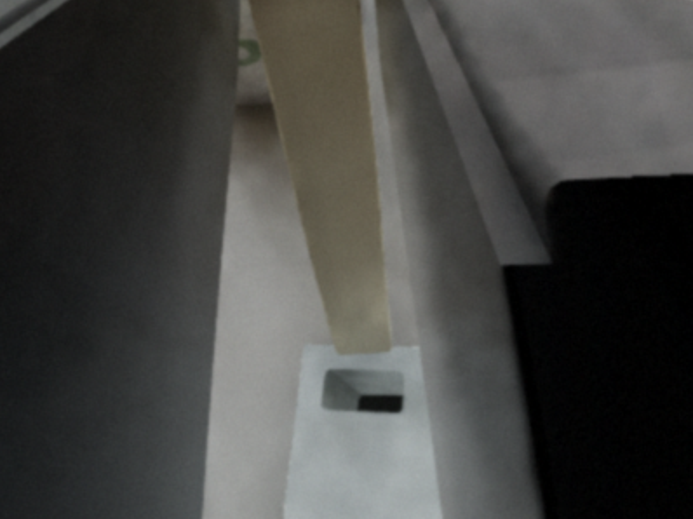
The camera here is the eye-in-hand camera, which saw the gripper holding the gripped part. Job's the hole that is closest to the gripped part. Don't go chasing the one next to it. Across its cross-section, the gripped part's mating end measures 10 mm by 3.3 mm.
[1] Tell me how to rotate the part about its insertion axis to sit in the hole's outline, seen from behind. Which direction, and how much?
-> Clockwise, 8 degrees
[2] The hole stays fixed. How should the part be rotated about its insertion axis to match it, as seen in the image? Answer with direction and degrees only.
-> clockwise 8 degrees
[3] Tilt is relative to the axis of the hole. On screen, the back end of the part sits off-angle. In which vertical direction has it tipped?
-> Up
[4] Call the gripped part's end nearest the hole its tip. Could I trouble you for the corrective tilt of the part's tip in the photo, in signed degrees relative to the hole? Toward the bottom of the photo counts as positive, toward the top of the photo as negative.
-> -9°
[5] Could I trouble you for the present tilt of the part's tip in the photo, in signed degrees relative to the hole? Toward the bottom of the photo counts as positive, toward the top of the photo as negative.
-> +9°
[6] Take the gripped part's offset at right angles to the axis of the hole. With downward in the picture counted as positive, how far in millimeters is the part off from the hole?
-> -6.4 mm
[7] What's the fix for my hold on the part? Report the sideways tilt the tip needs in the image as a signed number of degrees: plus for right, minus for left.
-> 9°
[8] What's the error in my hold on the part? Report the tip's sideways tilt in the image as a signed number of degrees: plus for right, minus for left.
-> -9°
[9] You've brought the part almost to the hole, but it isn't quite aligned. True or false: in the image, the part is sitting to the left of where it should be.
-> False
